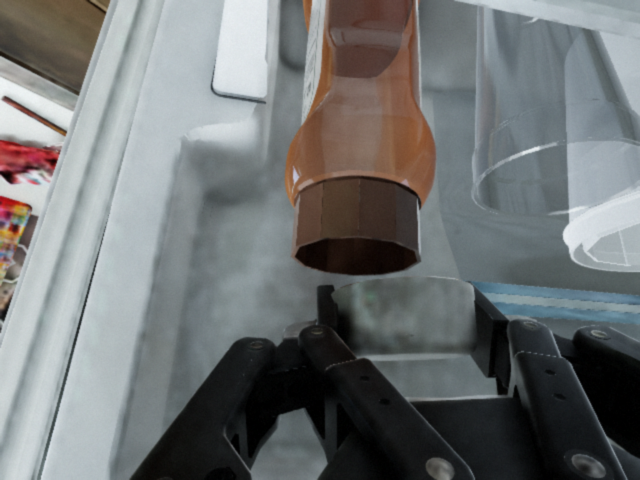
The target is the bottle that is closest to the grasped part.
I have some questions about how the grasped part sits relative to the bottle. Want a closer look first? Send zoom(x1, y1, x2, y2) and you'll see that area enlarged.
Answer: zoom(260, 120, 620, 480)
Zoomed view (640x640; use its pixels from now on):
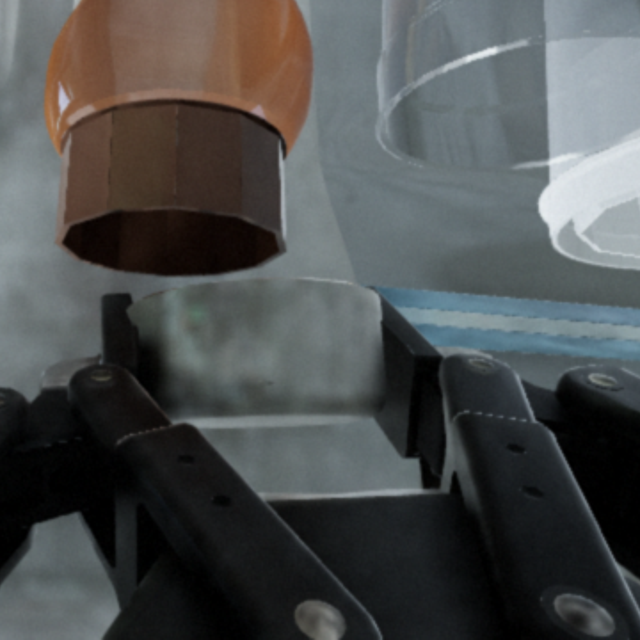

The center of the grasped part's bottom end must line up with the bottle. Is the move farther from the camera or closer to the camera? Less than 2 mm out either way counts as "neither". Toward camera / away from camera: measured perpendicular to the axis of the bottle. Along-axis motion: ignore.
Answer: closer

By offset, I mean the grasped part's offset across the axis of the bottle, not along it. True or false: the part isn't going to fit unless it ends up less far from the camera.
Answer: True

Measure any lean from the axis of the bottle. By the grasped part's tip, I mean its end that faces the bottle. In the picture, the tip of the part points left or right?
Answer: left
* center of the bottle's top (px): (168, 247)
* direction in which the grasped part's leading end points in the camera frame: [-0.01, -0.94, 0.34]
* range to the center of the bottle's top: 14.4 cm

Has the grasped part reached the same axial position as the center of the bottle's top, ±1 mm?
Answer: no
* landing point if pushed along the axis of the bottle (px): (248, 269)
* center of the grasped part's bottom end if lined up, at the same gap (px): (167, 289)
